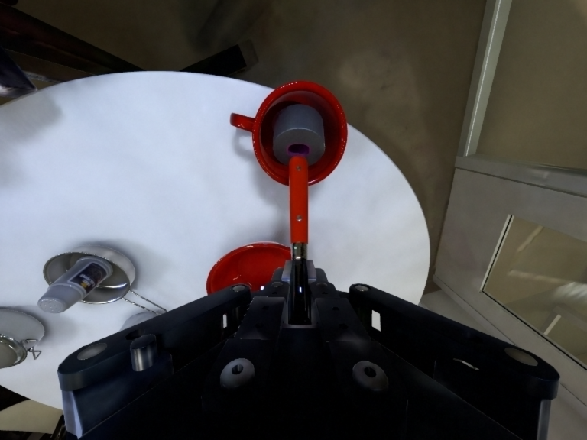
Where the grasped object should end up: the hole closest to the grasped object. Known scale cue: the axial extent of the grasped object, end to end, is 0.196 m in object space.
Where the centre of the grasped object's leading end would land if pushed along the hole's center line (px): [298, 148]
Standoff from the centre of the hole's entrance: 12 mm
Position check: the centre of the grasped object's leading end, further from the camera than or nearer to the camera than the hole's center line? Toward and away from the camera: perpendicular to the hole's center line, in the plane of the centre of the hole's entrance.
Nearer
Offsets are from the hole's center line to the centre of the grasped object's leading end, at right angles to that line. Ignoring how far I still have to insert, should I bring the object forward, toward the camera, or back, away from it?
I should bring it back.
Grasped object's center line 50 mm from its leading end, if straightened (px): [298, 202]
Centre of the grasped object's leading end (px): [298, 157]
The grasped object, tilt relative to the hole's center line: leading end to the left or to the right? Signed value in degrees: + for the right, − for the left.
-0.7
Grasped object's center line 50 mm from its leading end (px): [298, 202]
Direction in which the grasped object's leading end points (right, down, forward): [0.00, -0.91, 0.42]
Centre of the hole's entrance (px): [298, 150]
